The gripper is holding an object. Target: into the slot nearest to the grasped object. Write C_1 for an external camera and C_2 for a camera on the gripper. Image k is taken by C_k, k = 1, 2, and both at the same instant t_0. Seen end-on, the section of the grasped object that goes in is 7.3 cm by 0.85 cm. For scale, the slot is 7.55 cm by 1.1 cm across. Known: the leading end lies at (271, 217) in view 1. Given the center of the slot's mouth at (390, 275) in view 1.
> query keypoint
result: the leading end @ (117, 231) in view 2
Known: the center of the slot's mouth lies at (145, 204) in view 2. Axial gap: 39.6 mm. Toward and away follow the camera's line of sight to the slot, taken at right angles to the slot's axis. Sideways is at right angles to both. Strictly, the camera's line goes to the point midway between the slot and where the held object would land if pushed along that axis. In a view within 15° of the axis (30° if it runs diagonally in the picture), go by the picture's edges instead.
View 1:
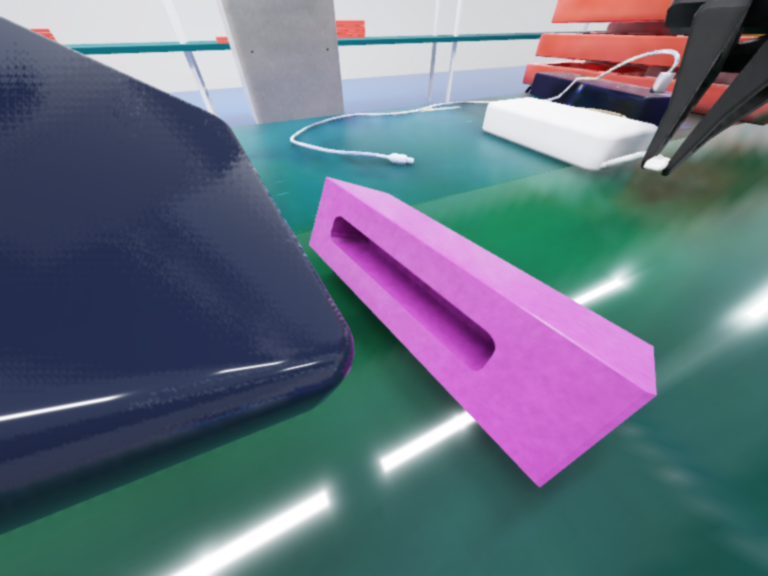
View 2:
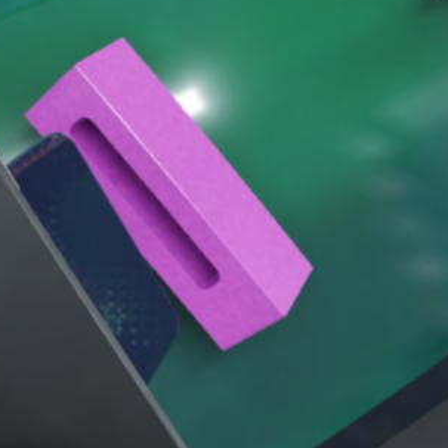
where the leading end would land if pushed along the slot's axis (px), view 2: (169, 180)
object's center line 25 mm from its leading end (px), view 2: (85, 267)

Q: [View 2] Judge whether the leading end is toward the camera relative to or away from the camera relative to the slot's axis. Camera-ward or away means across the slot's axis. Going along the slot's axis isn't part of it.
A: toward

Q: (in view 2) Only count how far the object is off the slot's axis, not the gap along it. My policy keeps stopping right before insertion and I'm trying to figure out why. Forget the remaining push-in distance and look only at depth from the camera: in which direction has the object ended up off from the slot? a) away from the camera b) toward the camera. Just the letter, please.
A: b
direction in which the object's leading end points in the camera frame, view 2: [0.35, -0.44, 0.83]
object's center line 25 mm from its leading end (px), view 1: (68, 171)

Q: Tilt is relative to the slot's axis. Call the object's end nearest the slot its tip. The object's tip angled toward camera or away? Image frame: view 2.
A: away

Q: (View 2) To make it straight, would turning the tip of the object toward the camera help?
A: Yes
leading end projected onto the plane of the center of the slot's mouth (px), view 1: (405, 234)

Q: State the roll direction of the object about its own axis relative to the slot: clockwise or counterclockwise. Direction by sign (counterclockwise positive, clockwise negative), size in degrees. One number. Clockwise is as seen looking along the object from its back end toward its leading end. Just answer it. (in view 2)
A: -12
